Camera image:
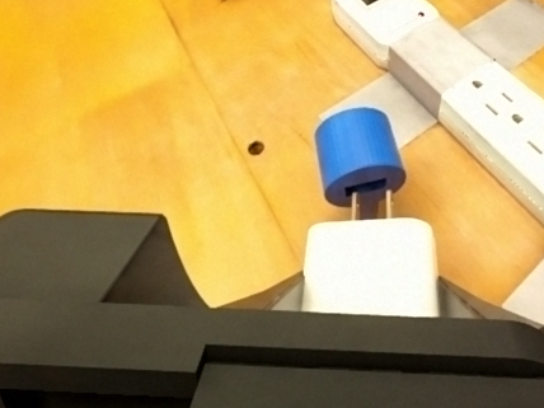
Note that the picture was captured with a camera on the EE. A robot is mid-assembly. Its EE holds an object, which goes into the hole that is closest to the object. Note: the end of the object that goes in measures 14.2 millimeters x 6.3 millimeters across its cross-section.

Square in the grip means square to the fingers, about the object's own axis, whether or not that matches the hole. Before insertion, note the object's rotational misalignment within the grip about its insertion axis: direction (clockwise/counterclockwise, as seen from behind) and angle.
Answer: Counterclockwise, 13°
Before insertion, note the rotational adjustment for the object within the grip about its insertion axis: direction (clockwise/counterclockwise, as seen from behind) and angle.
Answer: Clockwise, 13°
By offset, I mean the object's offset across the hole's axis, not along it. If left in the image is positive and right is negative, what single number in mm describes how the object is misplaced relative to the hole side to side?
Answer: -2.1 mm
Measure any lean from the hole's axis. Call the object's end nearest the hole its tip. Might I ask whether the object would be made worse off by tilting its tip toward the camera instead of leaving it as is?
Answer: No
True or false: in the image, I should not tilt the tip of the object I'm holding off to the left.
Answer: False
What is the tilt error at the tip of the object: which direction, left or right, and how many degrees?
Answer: Right, 15°
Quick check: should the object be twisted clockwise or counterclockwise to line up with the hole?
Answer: clockwise
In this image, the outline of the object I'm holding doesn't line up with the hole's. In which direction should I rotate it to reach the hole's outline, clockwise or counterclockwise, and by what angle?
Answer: Clockwise, 11°.
